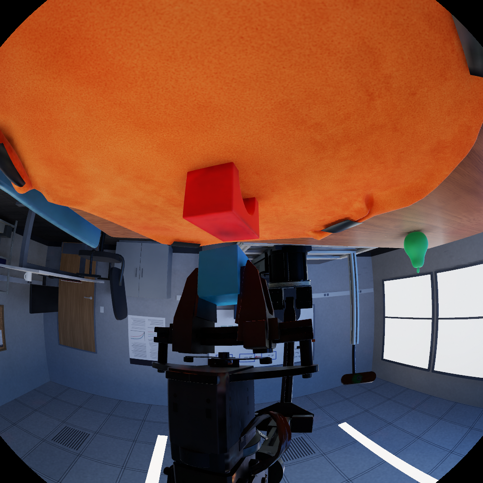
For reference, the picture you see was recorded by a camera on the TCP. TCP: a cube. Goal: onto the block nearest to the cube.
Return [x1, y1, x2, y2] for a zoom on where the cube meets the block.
[140, 190, 310, 360]
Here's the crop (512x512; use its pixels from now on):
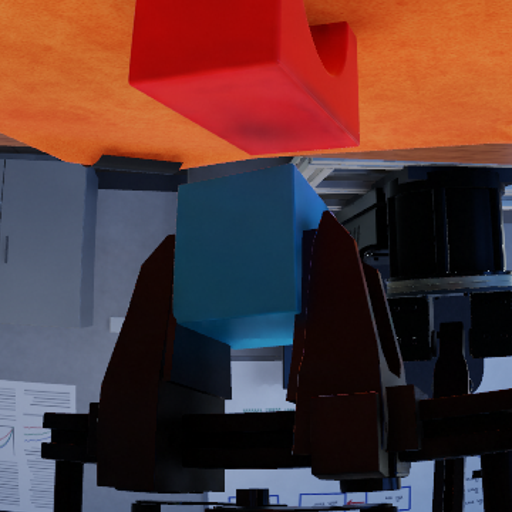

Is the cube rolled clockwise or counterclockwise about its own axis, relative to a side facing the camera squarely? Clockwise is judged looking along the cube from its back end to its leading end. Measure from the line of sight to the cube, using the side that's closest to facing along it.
Counterclockwise

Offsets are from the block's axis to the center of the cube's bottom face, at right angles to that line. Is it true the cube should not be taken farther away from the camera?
Yes

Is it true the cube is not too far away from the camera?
No

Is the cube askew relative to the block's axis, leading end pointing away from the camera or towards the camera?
Away

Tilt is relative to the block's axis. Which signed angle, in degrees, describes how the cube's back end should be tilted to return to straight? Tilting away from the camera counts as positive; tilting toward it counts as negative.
+14°

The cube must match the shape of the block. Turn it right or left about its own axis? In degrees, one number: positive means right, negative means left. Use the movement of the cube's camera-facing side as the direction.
0

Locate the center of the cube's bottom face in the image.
(259, 200)

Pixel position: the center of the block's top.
(261, 120)

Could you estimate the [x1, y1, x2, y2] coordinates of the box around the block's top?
[125, 63, 361, 156]

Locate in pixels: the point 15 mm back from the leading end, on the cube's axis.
(260, 266)

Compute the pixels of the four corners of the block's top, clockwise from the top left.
(125, 84), (279, 63), (361, 147), (250, 156)

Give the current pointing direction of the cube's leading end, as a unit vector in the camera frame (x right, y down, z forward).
[-0.03, -0.89, 0.46]

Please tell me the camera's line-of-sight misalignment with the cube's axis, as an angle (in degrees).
66

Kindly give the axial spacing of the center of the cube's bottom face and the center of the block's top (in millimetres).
15.0
